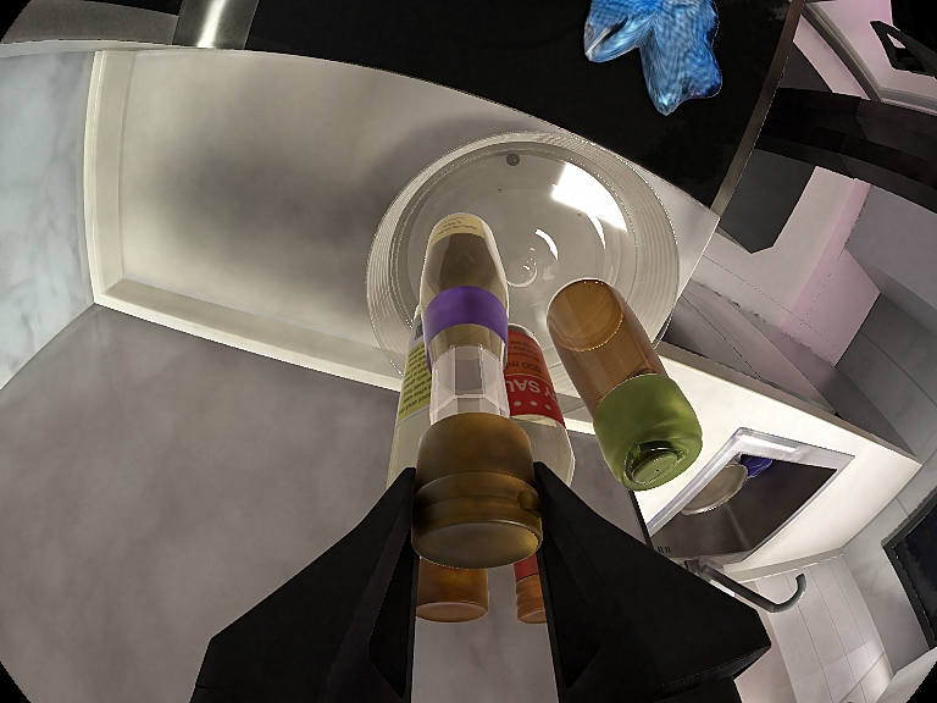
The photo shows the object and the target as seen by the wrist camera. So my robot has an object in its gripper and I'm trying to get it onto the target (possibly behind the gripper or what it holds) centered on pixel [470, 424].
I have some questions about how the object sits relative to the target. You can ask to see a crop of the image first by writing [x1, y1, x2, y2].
[340, 340, 630, 630]
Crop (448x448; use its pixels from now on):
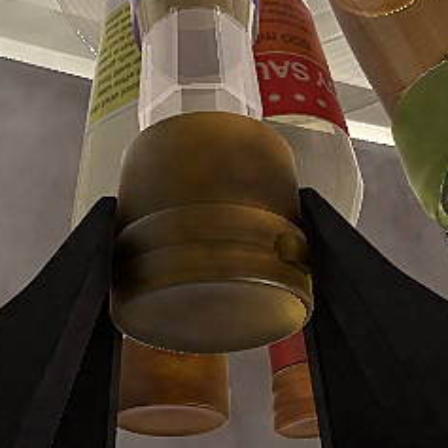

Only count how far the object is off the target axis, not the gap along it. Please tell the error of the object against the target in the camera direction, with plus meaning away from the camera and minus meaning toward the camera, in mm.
-4 mm

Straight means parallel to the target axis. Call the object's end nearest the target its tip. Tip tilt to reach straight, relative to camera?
3.6° away from the camera.

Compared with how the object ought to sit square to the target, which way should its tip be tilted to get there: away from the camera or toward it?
Away from the camera
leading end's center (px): (207, 167)
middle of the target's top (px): (200, 129)
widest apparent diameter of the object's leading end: 173 px
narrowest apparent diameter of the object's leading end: 107 px
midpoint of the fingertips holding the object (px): (207, 217)
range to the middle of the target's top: 13.2 cm
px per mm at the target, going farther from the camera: 3.2
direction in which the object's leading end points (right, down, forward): [-0.01, -0.61, 0.79]
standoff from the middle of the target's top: 15 mm
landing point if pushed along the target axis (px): (204, 115)
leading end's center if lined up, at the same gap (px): (203, 181)
